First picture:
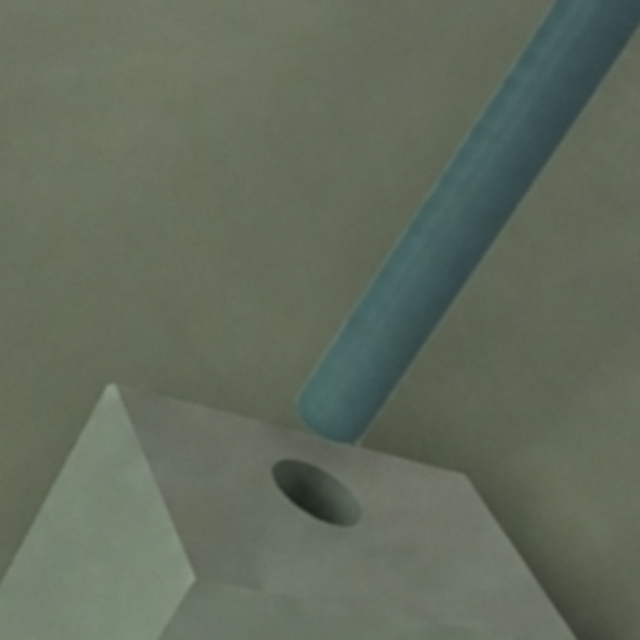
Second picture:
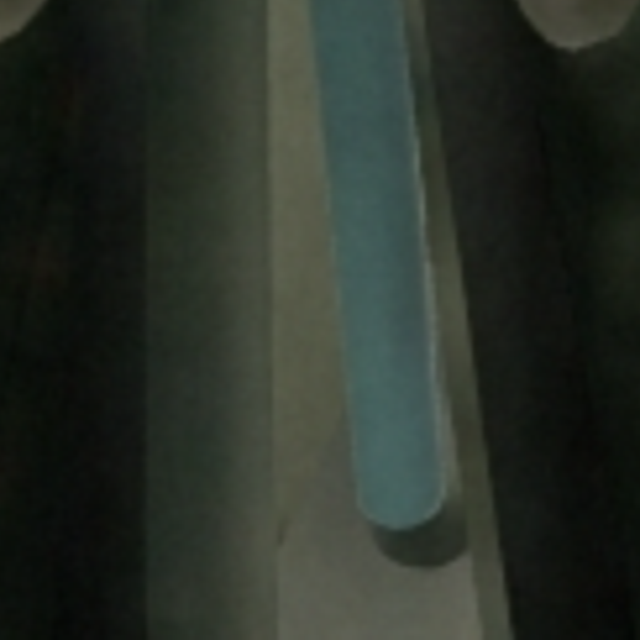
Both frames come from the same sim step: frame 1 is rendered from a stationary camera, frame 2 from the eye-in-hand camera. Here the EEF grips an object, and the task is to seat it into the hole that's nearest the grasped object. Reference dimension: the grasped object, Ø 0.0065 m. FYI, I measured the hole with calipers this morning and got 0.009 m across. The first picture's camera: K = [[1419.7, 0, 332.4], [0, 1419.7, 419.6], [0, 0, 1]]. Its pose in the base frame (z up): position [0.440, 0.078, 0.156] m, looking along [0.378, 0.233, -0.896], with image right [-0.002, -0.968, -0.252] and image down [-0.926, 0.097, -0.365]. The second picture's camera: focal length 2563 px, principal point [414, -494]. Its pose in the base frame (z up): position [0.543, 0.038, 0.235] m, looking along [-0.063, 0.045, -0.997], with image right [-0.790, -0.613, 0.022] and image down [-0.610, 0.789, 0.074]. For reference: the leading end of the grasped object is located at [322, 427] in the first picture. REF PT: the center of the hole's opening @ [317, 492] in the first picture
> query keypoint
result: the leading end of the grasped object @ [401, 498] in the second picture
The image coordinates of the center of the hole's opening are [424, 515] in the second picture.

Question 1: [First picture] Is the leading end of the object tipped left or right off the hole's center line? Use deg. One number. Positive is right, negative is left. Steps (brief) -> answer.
Leading end at [322, 427]
30 mm back along its center line: [523, 126]
If it were straight, that would be at [512, 123]
The difference has a component of 9.9 px right
At about 12.96 px/mm, that's 9.9 / 12.96 = 0.8 mm
Its back end leans asin(0.8 / 30) = 2° that way, so its leading end points left
=> -2
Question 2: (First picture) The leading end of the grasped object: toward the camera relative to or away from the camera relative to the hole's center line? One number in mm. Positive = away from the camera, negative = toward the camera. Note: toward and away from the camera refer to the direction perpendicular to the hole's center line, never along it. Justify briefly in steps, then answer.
The first picture: leading end at [322, 427], hole at [317, 492]
The second picture: leading end at [401, 498], hole at [424, 515]
Let g be the gap along the axis, d the offset away from the first picture's camera, and s the offset to the right in the first picture
s ≈ -2.6 mm
In the first picture it looks 4.9 mm out along the axis: 0.9 g + 0.44 d + 0.01 s = 4.9
In the second picture it looks 1.3 mm out along the axis: 0.55 g + 0.74 d + 0.38 s = 1.3
Solving: g = 6.2 mm, d = -1.5 mm
=> -1.5
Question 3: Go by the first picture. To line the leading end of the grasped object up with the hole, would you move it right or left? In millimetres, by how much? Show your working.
Leading end at [322, 427], hole at [317, 492]
Gap along the axis ≈ 6.1 mm
Pushed straight in, it lands at [288, 482]
Its miss has a component of 29.5 px left
Scale that way ≈ 11.49 px/mm
Offset = 29.5 / 11.49 = 2.6 mm
=> right, 2.6 mm
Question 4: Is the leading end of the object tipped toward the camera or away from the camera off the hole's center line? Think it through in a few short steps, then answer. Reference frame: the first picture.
Leading end at [322, 427]
30 mm back along its center line: [523, 126]
If it were straight, that would be at [512, 123]
The difference has a component of 4.0 px away from the camera
At about 2.2 px/mm, that's 4.0 / 2.2 = 1.8 mm
Its back end leans asin(1.8 / 30) = 3° that way, so its leading end points toward the camera
=> toward
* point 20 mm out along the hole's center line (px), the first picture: [435, 307]
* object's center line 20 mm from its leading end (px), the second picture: [385, 318]
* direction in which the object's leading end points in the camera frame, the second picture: [0.06, 0.85, 0.52]
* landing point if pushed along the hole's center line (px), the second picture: [405, 545]
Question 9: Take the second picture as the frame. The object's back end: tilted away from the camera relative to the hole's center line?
yes
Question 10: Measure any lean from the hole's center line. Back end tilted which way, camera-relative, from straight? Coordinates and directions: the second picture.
Away from the camera.
